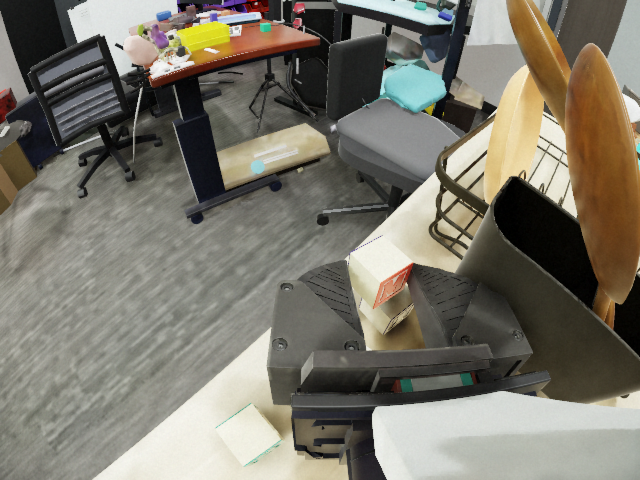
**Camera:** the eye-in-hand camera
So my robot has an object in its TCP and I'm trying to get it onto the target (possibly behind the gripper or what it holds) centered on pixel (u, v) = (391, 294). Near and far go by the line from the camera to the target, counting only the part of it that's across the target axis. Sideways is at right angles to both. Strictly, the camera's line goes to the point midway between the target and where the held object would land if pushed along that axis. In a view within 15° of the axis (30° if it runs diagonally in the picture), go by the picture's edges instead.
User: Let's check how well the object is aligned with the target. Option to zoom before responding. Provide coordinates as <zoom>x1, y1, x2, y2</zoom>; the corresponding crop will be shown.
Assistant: <zoom>280, 190, 460, 370</zoom>
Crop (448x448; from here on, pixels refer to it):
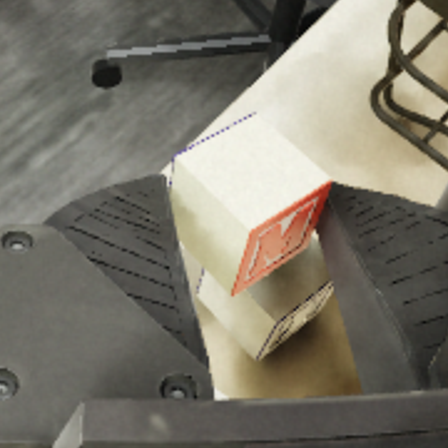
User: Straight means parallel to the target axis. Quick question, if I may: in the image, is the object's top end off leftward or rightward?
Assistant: It is off 2.7° leftward.
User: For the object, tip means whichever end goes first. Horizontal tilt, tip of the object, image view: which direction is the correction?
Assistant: Left
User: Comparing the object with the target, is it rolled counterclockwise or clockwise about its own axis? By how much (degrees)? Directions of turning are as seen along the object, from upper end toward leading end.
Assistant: Clockwise, 1.5°
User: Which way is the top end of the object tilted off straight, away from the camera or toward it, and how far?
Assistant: Away from the camera, 6.0 degrees
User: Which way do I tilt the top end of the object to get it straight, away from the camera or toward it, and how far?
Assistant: Toward the camera, 6.0 degrees
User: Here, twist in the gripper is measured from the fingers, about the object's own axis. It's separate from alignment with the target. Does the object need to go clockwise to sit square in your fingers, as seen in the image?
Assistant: Yes
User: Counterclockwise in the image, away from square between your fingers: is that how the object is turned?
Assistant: Yes
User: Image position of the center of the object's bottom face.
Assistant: (235, 236)
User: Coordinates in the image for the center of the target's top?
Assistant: (278, 260)
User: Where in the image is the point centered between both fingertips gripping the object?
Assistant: (246, 171)
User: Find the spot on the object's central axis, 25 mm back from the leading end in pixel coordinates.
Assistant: (251, 178)
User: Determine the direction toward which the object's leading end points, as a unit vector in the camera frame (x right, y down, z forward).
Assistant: [-0.03, 0.71, 0.71]
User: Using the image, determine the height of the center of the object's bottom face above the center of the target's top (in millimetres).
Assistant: 8.7 mm
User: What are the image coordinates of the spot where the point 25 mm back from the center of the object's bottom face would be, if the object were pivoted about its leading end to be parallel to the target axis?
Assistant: (252, 186)
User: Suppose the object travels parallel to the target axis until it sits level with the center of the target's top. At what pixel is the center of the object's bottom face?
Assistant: (230, 251)
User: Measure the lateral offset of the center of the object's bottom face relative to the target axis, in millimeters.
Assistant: 14.5 mm
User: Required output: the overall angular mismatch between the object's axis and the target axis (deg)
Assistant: 6.6°
